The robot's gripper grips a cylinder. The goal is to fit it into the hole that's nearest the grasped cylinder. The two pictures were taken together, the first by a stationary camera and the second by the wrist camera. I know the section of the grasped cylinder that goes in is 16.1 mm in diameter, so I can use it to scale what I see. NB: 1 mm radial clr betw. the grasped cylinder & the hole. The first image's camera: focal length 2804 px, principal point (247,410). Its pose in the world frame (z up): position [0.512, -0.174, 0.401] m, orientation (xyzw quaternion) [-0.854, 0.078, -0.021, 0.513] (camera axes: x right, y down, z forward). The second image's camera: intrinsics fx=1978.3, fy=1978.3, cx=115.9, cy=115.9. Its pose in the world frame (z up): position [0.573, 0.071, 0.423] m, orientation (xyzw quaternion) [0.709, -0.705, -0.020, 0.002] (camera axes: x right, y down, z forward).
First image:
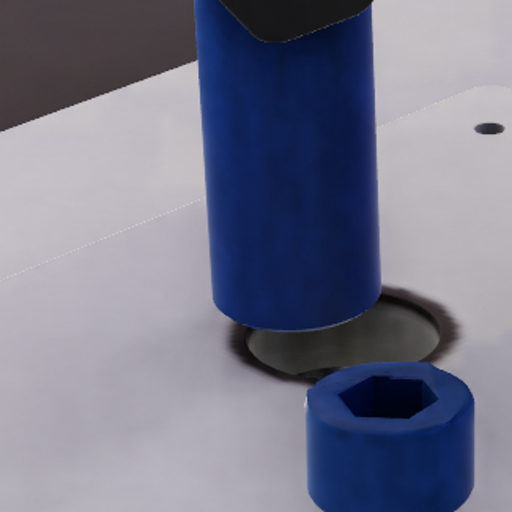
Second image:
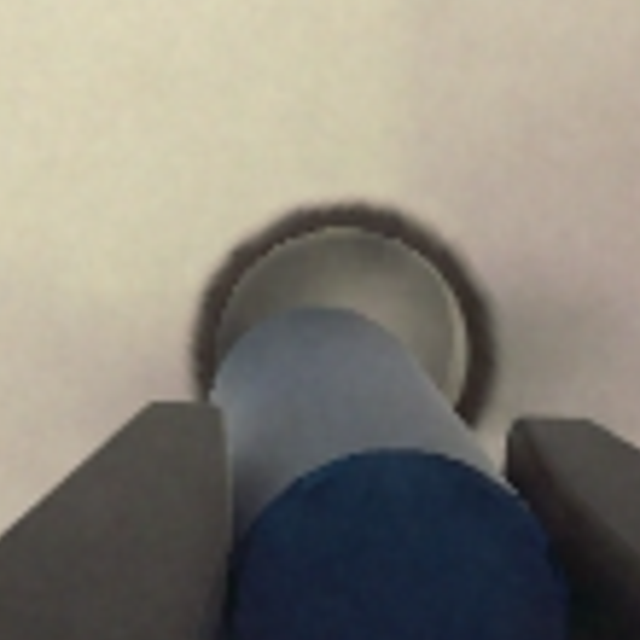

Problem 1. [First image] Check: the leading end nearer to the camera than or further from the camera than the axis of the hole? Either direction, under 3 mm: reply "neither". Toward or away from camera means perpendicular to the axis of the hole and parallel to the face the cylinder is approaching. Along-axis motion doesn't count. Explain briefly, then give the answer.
Leading end at (297,297), hole at (343,333)
Gap along the axis ≈ 3.3 mm
Pushed straight in, it lands at (298,329)
Its miss has a component of 5.5 px further from the camera
Scale that way ≈ 4.79 px/mm
Offset = 5.5 / 4.79 = 1.1 mm
Answer: neither
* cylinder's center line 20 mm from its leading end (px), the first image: (287,97)
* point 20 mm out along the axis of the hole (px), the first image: (336,134)
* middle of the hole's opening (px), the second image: (342,355)
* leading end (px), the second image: (320,418)
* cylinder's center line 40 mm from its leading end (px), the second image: (380,571)
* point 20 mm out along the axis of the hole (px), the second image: (372,404)
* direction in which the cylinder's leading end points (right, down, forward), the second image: [0.03, -0.04, 1.00]
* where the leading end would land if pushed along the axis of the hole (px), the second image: (316,410)
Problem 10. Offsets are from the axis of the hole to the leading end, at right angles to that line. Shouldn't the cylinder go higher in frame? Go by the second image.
Yes
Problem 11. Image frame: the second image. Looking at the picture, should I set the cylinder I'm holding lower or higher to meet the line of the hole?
higher
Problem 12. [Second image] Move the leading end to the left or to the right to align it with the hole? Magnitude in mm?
right, 1.8 mm
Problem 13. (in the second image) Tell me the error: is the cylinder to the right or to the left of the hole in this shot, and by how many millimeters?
To the left, 1.8 millimeters
